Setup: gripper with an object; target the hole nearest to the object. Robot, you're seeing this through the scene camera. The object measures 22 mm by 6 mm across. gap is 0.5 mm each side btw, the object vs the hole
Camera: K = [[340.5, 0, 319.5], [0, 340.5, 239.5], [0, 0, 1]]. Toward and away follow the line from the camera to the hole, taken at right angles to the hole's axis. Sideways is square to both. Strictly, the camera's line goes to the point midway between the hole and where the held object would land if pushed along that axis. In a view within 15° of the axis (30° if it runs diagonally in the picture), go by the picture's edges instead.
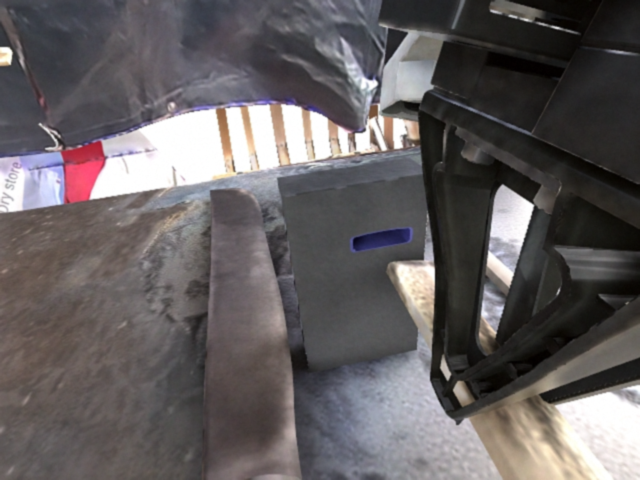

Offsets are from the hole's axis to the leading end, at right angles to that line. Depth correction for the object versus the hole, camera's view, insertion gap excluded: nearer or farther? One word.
nearer

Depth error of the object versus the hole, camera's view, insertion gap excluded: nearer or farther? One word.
farther

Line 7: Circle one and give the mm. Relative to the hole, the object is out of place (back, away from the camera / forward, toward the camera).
Back, away from the camera, 16.2 mm

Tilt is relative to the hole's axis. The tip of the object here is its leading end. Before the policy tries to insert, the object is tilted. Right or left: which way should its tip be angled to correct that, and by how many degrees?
Left, 2 degrees

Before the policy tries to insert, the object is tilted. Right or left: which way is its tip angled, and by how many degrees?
Right, 2 degrees

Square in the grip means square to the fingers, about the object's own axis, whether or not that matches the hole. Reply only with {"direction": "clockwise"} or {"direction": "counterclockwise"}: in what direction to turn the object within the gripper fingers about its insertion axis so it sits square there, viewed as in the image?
{"direction": "clockwise"}

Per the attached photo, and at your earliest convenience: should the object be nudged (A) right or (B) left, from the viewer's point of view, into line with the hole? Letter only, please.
B

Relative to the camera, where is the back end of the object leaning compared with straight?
Away from the camera

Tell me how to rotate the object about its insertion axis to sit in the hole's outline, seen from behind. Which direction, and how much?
Counterclockwise, 12 degrees

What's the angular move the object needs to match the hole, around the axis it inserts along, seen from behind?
12 degrees counterclockwise

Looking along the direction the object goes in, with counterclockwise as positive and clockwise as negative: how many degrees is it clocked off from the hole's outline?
-12°
